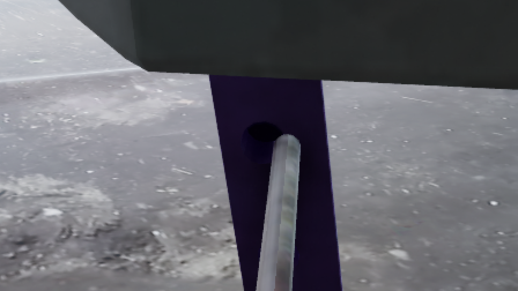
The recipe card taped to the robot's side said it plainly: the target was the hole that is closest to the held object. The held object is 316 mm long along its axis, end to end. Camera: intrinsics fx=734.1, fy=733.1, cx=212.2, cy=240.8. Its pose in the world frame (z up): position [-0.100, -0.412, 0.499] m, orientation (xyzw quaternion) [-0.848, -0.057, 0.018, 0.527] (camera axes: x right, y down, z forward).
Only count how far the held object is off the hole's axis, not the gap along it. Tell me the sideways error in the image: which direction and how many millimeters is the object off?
Right, 7 mm
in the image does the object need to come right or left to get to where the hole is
left
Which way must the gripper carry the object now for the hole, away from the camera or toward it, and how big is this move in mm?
Away from the camera, 1 mm.
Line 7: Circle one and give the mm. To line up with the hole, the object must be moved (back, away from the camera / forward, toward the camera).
Back, away from the camera, 1 mm
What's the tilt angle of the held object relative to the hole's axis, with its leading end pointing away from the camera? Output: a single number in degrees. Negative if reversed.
-11
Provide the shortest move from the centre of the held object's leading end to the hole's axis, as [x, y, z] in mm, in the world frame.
[-6.8, 0.0, -0.7]
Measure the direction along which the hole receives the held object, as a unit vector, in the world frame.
[0.00, 1.00, 0.00]
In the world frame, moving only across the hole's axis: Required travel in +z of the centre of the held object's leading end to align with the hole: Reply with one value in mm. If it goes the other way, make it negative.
-1
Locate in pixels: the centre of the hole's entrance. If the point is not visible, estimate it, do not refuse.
(262, 143)
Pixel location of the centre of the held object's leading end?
(287, 142)
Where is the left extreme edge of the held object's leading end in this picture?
(274, 141)
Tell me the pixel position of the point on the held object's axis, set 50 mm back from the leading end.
(280, 253)
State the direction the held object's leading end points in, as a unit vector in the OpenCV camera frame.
[0.11, -0.61, 0.79]
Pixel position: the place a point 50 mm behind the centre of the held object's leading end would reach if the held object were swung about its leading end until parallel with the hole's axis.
(281, 215)
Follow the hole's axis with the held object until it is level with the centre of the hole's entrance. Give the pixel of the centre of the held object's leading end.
(287, 142)
